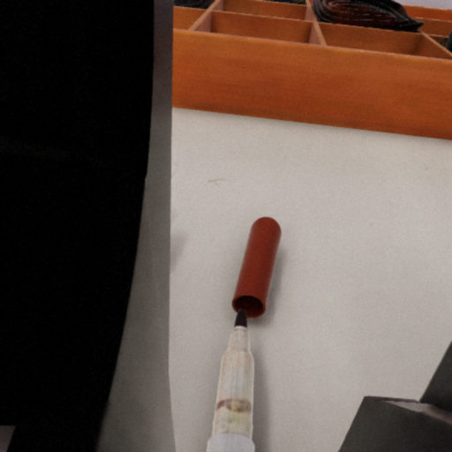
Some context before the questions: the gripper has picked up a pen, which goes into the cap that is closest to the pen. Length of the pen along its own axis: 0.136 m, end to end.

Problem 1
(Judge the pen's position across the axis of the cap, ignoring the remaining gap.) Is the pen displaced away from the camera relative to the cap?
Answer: No

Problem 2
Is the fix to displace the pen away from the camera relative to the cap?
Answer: Yes

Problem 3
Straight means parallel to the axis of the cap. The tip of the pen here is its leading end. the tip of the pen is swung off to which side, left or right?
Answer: left

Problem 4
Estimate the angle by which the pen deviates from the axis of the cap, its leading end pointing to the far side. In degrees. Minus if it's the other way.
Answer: -3

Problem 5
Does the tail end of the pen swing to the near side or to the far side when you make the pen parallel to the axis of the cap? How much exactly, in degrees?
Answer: near side, 3 deg

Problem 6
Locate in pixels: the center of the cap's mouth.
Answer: [248, 306]

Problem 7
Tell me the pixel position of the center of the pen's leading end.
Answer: [242, 309]

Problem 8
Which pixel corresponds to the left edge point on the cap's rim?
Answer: [234, 303]

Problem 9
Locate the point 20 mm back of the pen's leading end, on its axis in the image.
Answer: [236, 374]

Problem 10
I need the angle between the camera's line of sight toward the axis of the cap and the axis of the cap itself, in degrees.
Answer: 47 deg

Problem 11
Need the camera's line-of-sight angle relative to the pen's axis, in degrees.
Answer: 50 deg

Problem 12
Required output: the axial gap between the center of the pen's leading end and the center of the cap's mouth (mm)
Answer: 12.4 mm

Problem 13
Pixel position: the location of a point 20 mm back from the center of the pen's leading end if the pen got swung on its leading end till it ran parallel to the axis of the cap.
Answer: [227, 370]

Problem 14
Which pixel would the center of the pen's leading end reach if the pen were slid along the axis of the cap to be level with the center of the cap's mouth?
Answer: [249, 279]
